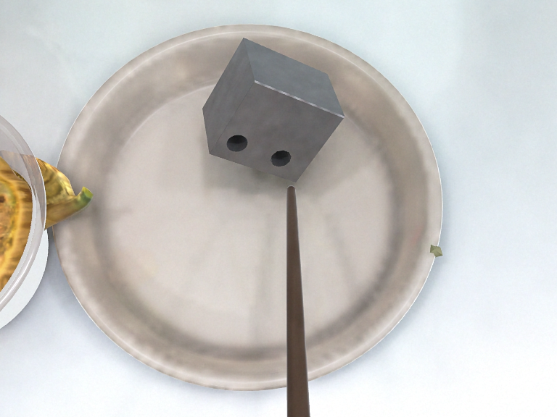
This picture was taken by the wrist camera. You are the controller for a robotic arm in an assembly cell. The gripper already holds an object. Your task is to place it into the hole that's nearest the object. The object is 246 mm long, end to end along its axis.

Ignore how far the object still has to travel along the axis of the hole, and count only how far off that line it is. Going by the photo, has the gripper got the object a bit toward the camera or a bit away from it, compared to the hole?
A bit toward the camera, 1.6 mm.
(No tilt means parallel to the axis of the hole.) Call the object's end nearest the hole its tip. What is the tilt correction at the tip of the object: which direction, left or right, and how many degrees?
Left, 7°
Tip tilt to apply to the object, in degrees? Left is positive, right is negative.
+7°
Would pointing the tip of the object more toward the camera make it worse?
No
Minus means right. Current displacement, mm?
-0.9 mm
